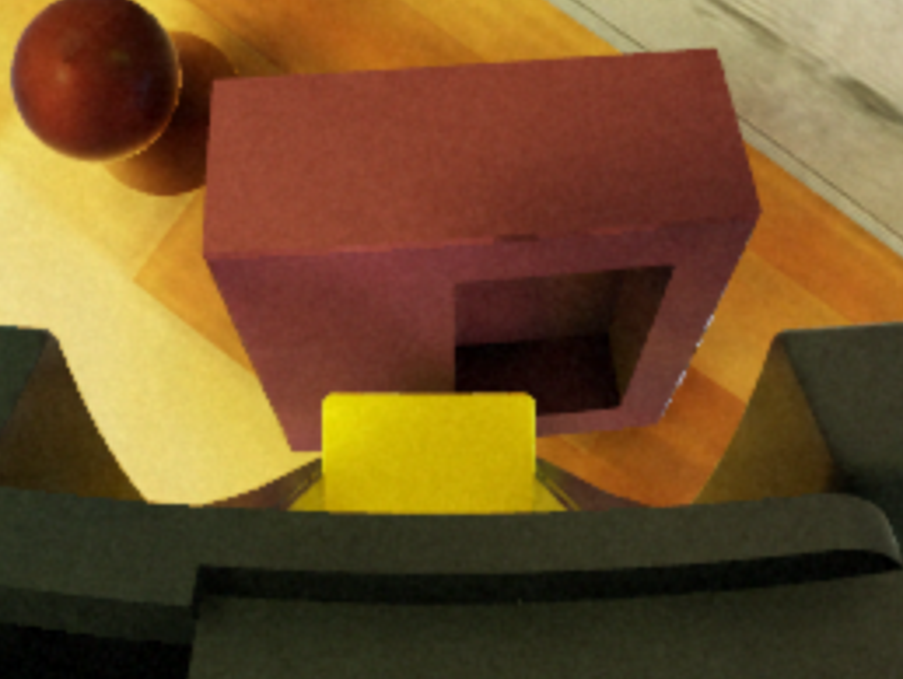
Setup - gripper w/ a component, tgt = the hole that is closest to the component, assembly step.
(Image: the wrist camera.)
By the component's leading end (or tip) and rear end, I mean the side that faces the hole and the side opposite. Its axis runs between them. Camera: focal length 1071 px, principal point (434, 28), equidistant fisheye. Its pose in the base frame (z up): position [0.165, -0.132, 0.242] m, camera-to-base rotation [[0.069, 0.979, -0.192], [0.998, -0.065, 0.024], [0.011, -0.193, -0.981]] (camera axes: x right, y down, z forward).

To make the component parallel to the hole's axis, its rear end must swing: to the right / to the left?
Right
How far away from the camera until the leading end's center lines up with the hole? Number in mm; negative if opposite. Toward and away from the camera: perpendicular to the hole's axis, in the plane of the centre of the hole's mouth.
+5.7
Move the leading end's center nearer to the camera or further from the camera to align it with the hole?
Further
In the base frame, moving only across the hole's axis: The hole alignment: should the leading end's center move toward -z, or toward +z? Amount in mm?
4.0 mm -z
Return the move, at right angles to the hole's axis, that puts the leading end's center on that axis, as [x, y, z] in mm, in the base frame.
[2.2, 21.1, -4.0]
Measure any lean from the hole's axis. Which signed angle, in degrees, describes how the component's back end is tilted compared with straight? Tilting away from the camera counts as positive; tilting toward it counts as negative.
+13°
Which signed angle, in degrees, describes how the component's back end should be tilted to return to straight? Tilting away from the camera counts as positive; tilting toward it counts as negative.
-13°
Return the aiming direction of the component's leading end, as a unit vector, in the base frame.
[-0.96, 0.07, -0.26]
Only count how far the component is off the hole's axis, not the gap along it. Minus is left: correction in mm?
20.8 mm
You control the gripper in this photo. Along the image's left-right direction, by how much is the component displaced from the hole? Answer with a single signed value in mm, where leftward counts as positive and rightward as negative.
+20.8 mm
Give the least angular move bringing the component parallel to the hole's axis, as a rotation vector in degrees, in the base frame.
[-2, -13, 4]
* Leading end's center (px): (430, 415)
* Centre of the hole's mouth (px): (550, 356)
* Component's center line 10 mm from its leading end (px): (430, 475)
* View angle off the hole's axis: 68°
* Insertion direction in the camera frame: [-0.07, -0.77, 0.64]
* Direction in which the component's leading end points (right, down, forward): [0.00, -0.90, 0.45]
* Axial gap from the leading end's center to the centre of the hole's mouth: 10.6 mm
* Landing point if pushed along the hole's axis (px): (426, 356)
